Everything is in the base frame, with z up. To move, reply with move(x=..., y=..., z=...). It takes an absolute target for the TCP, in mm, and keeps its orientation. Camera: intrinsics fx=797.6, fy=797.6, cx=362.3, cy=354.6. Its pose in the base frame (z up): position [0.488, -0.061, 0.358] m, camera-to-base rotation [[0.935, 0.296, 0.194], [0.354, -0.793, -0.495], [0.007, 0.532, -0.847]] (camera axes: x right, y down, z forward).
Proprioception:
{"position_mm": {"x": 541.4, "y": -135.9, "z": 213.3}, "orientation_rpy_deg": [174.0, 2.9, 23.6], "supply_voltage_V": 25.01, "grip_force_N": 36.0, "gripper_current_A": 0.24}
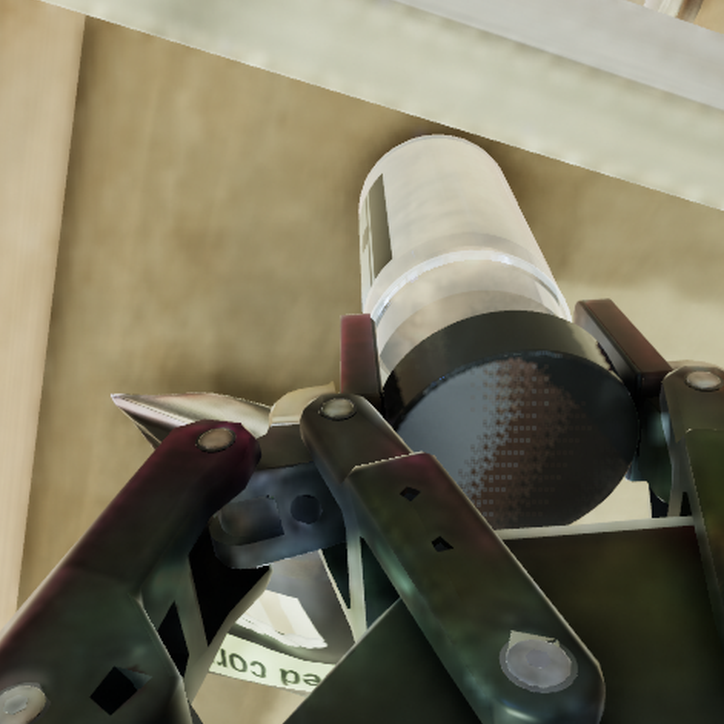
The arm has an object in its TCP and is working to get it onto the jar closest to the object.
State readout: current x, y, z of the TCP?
{"x": 541.4, "y": -135.9, "z": 213.3}
